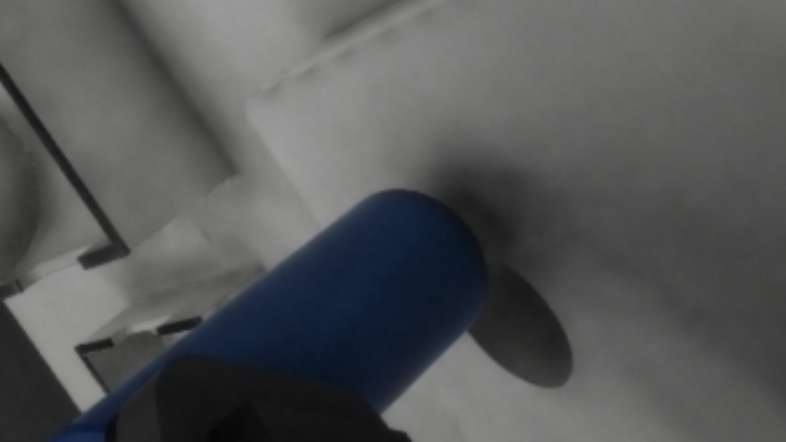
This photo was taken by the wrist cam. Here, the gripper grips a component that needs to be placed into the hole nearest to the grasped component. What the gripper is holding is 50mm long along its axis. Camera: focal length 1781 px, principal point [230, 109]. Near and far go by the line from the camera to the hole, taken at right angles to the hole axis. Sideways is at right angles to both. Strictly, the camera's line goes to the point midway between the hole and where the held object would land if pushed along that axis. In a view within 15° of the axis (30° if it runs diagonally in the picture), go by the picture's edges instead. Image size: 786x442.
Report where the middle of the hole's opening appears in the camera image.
[505, 320]
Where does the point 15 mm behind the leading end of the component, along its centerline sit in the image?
[341, 327]
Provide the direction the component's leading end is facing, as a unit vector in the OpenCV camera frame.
[0.52, -0.31, 0.80]
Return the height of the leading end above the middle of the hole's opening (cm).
0.7
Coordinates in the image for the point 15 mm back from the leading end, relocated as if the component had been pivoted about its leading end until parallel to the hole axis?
[304, 356]
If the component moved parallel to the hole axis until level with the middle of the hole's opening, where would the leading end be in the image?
[463, 223]
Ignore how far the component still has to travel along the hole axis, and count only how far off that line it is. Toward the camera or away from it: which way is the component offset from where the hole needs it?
Toward
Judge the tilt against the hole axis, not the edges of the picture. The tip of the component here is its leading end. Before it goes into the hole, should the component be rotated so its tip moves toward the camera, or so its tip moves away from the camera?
It should be rotated so its tip moves toward the camera.
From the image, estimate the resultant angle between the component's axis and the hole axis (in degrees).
27
